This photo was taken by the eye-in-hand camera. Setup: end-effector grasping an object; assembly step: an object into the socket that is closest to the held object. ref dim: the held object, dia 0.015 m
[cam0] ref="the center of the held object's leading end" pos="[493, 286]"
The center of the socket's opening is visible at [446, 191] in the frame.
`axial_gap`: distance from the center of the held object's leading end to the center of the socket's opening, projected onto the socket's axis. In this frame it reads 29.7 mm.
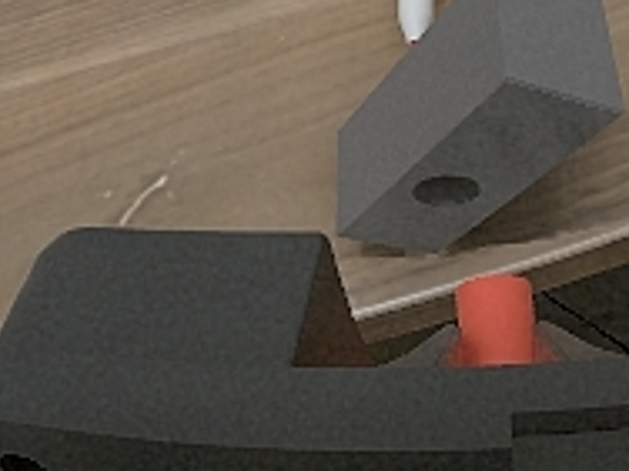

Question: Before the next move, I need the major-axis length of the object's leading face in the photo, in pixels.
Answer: 75

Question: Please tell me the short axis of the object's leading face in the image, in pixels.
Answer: 25

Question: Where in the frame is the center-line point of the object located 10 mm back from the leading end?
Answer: [497, 333]

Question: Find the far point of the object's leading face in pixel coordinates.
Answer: [493, 298]

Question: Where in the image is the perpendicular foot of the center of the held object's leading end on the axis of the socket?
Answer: [455, 311]

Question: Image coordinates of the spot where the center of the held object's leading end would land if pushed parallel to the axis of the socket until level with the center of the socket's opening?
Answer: [481, 159]

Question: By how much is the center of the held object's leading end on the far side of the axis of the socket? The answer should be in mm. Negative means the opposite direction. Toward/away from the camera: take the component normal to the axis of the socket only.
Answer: -14

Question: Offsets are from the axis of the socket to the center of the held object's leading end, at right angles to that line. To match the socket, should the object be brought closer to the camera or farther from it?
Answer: Farther

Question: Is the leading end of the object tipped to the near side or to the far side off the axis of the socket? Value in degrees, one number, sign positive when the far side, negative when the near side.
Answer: 0
